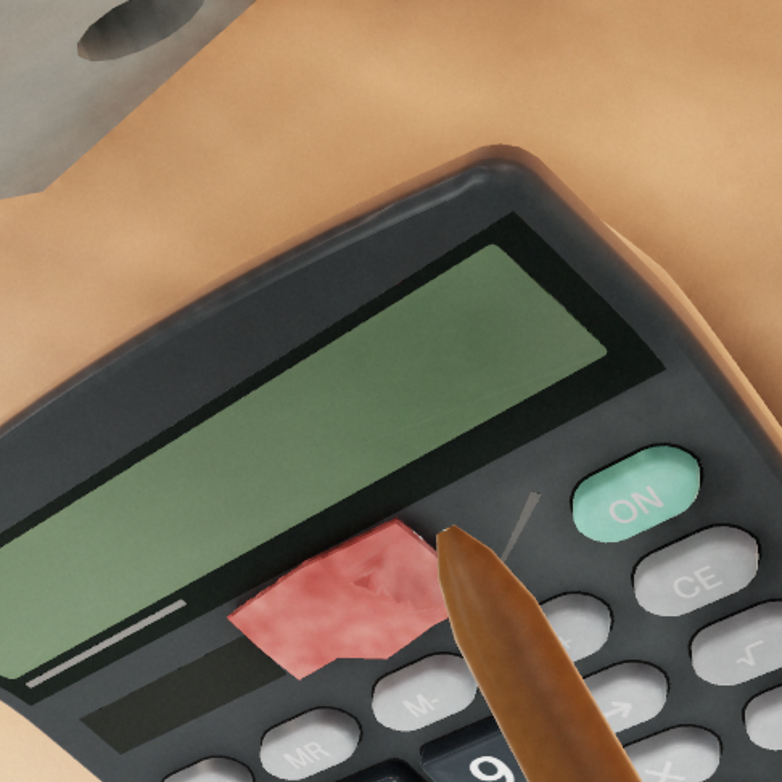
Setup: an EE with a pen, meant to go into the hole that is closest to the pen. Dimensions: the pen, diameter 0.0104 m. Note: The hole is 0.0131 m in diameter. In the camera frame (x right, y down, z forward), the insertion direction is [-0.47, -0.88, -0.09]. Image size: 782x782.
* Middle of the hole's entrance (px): (141, 23)
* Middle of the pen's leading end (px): (445, 529)
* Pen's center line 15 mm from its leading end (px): (518, 661)
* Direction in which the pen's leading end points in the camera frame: [-0.48, -0.88, -0.07]
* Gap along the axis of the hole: 54.7 mm
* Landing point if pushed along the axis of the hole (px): (174, 22)
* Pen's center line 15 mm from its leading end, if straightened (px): (516, 662)
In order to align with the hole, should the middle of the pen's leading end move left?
Yes
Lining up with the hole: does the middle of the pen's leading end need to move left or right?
Left
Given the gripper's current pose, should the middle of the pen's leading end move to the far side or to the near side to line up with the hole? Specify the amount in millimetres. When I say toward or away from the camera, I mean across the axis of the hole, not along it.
3.7 mm to the near side
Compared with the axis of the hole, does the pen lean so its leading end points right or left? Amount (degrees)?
1 degree left
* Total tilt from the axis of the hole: 1 degree
